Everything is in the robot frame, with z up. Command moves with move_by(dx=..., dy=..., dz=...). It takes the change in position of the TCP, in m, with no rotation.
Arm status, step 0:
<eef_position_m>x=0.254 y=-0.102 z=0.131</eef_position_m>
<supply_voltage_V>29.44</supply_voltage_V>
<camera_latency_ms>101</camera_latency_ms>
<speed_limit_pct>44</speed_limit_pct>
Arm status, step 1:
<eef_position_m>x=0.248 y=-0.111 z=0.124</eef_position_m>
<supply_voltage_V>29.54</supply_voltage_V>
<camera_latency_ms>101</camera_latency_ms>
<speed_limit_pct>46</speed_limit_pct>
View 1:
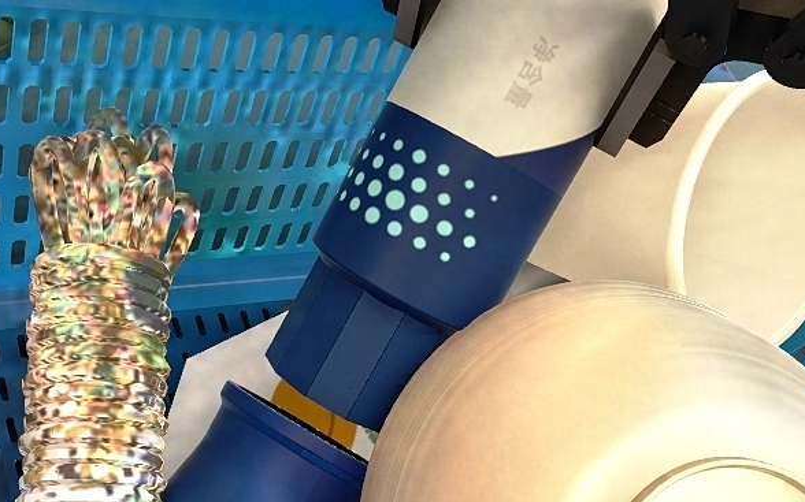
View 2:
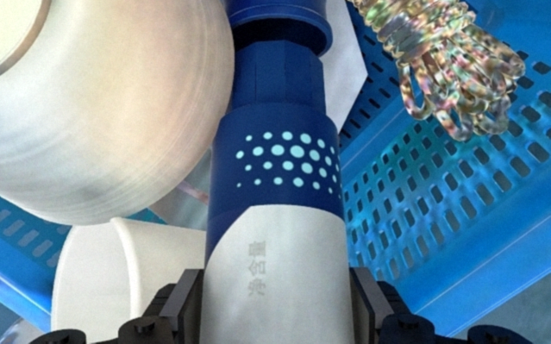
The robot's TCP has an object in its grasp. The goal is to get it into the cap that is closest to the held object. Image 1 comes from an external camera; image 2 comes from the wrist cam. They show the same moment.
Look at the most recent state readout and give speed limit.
46%

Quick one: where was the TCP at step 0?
x=0.254 y=-0.102 z=0.131
